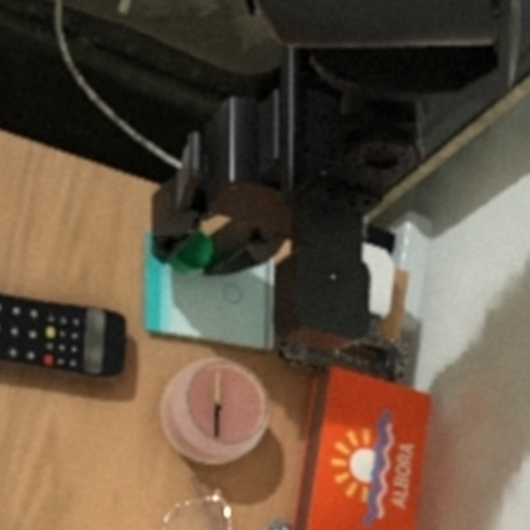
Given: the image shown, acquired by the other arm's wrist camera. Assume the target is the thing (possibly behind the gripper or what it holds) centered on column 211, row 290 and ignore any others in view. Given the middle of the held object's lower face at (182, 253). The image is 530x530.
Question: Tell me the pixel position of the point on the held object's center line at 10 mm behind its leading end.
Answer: (189, 249)
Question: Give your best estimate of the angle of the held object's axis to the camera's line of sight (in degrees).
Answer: 31 degrees
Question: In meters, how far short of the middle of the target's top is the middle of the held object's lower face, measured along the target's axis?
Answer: Can't tell exactly at this size: probably 0.0000 to 0.0990 m. A closer look would settle it.
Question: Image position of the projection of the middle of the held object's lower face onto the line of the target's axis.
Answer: (215, 286)
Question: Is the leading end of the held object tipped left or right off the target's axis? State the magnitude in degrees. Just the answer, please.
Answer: left, 9 degrees
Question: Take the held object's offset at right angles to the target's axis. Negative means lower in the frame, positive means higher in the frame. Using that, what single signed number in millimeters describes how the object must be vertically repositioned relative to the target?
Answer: -19.1 mm
